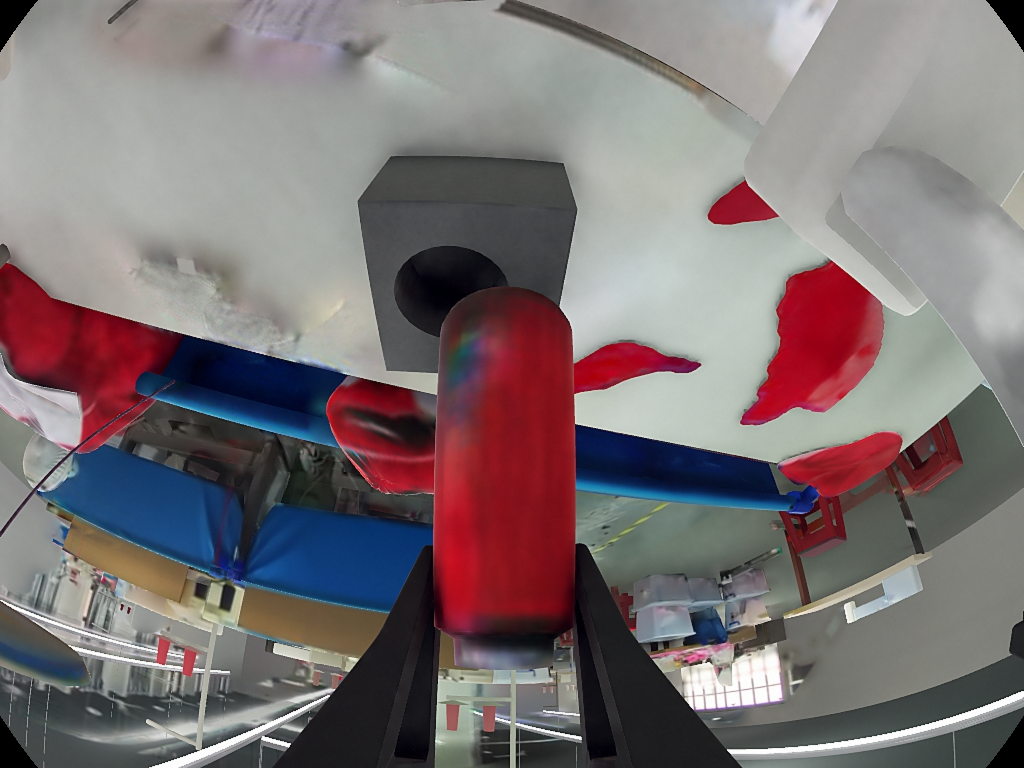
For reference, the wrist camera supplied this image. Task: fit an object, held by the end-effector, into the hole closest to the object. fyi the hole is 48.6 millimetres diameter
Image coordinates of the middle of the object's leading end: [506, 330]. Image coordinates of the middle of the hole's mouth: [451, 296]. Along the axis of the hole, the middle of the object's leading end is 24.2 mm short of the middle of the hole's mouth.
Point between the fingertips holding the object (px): [505, 555]
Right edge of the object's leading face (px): [567, 336]
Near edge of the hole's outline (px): [454, 245]
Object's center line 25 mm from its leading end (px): [505, 388]
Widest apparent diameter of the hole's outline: 117 px
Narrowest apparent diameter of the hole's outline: 92 px
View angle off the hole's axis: 38.0°
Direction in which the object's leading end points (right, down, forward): [0.00, -0.83, 0.55]
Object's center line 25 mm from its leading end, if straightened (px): [505, 382]
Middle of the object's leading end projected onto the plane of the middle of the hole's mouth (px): [507, 291]
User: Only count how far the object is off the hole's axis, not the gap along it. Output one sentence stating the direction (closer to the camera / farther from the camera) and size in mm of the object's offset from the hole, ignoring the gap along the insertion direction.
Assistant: The object is 5.5 mm closer to the camera.
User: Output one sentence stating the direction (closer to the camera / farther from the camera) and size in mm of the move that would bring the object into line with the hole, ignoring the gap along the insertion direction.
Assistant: Move it 5.5 mm farther from the camera.
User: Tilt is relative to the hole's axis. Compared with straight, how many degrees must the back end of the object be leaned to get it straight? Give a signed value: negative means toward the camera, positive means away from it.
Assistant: -7.2°
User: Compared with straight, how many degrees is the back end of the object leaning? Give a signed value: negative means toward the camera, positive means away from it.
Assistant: +7.2°
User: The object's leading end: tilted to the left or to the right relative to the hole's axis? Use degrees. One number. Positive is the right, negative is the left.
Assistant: -1.2
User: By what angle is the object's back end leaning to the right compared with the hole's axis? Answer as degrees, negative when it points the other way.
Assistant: 1.2
